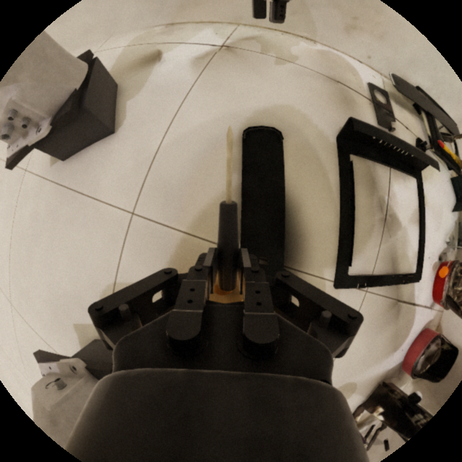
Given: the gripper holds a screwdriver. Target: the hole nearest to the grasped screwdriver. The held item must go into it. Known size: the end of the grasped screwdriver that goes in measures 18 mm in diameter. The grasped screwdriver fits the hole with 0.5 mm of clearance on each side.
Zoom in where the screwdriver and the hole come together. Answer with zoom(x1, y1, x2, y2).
zoom(190, 200, 300, 310)
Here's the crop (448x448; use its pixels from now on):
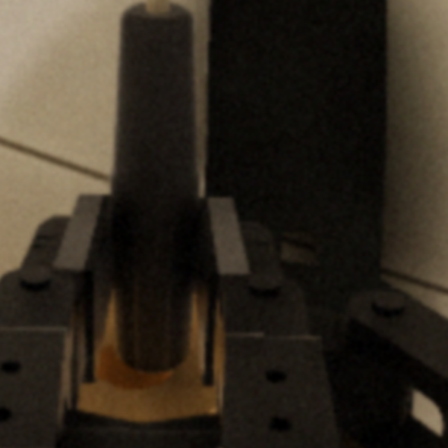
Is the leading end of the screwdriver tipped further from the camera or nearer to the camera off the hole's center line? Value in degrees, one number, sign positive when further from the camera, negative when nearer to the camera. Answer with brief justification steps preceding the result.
If it were straight, the screwdriver would be seen about 53° from end-on
It's seen about 46° from end-on
Its back end leans 53 - 46 = 7° nearer to the camera, so its leading end points further from the camera
Answer: +7
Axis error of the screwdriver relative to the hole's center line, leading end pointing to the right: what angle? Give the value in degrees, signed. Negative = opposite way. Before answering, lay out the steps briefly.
Leading end at (153, 353)
50 mm back along its center line: (155, 167)
If it were straight, that would be at (160, 152)
The difference has a component of 5.1 px to the left
At about 5.03 px/mm, that's 5.1 / 5.03 = 1.0 mm
Its back end leans asin(1.0 / 50) = 1° that way, so its leading end points to the right
Answer: +1
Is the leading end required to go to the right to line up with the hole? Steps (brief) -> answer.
Leading end at (153, 353), hole at (133, 363)
Gap along the axis ≈ 2.8 mm
Pushed straight in, it lands at (152, 363)
Its miss has a component of 19.8 px to the right
Scale that way ≈ 4.29 px/mm
Offset = 19.8 / 4.29 = 4.6 mm
Answer: No
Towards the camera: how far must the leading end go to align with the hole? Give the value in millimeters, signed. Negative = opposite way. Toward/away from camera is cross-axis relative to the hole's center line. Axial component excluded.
+0.4
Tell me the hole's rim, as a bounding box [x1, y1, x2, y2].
[92, 340, 172, 389]
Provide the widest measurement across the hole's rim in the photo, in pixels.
80 px
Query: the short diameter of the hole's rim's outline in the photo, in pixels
49 px
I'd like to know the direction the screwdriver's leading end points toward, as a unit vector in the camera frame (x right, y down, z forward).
[-0.02, 0.89, 0.46]
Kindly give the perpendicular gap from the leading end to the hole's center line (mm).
4.6 mm
